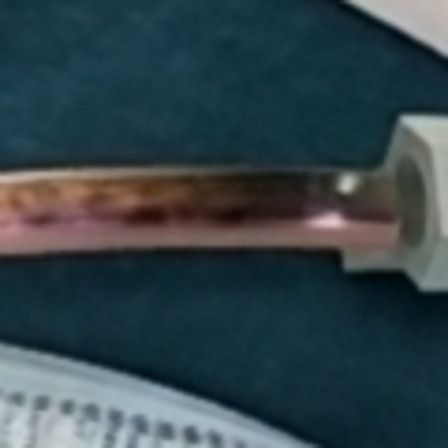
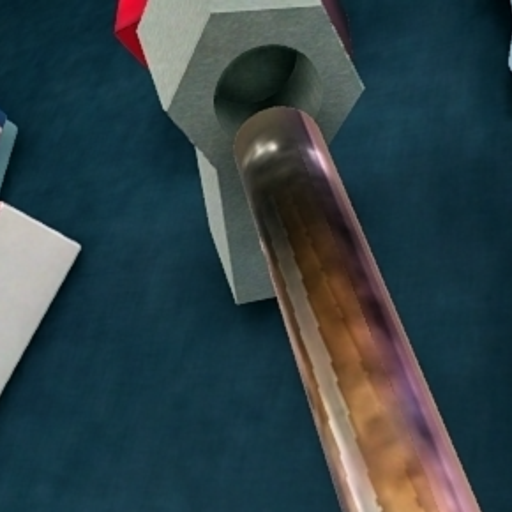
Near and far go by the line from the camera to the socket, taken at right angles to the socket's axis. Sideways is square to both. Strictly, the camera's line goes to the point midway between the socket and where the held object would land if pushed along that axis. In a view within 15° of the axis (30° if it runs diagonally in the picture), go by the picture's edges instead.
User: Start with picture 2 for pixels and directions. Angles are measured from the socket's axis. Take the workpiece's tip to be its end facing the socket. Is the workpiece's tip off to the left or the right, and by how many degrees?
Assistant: The right, 4°

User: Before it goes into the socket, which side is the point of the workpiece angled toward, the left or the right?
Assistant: It's angled toward the right.

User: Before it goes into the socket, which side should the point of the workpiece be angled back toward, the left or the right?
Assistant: It should be angled back toward the left.

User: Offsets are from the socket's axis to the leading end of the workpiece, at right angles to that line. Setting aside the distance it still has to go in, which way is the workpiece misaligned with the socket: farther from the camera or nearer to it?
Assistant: Farther

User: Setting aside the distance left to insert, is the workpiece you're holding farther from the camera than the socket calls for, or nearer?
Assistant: Farther
